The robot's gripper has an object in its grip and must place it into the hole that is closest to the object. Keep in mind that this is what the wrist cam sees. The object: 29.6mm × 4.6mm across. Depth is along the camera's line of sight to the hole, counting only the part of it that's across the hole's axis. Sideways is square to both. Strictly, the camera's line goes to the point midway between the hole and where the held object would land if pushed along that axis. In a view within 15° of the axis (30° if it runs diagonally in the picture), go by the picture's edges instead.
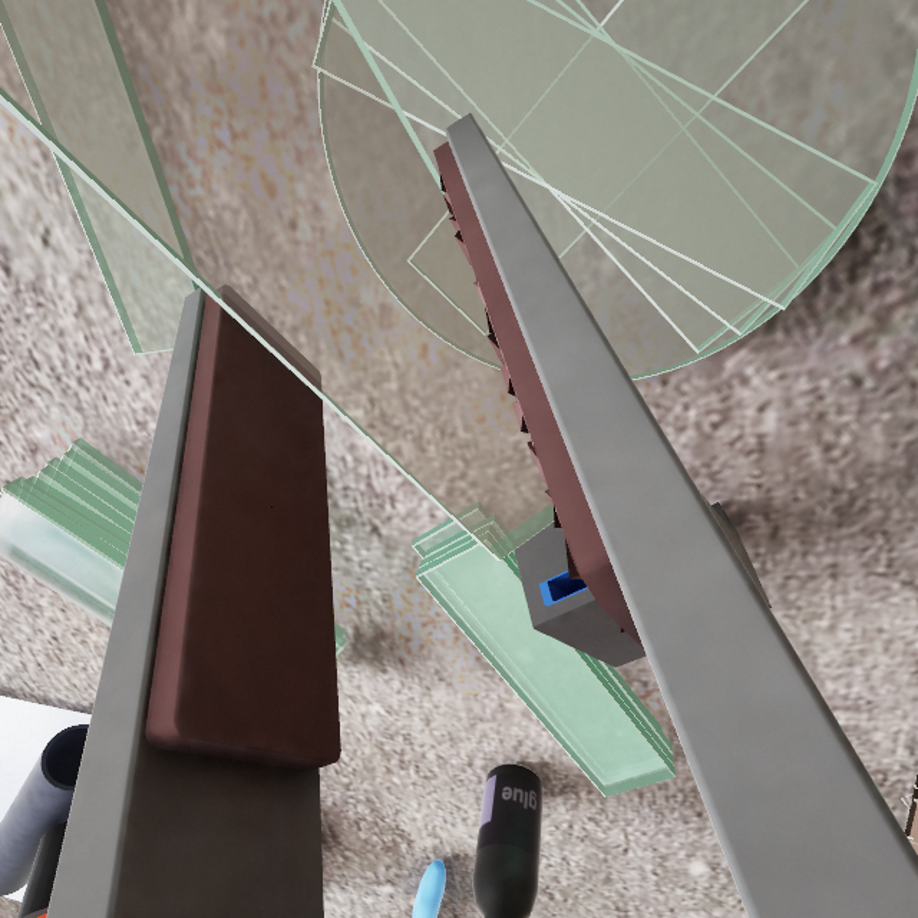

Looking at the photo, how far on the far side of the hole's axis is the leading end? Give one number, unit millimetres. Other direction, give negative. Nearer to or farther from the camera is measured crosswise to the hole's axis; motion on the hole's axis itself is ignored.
5.7
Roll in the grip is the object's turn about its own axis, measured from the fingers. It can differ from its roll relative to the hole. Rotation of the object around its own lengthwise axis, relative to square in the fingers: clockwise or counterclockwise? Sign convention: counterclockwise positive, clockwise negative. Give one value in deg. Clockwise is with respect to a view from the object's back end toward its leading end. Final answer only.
15
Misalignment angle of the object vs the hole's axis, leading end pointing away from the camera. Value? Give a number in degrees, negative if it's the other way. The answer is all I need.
5
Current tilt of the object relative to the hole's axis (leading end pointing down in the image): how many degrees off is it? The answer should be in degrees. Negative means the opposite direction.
8
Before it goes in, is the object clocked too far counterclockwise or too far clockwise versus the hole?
counterclockwise
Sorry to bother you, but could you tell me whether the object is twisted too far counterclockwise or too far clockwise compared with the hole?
Counterclockwise
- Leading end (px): (549, 515)
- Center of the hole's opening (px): (605, 566)
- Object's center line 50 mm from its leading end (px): (437, 374)
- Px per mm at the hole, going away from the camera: 3.9
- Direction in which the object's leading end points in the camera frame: [0.46, 0.50, 0.73]
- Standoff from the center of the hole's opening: 21.1 mm
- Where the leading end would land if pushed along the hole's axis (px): (592, 547)
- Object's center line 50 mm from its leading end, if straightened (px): (394, 398)
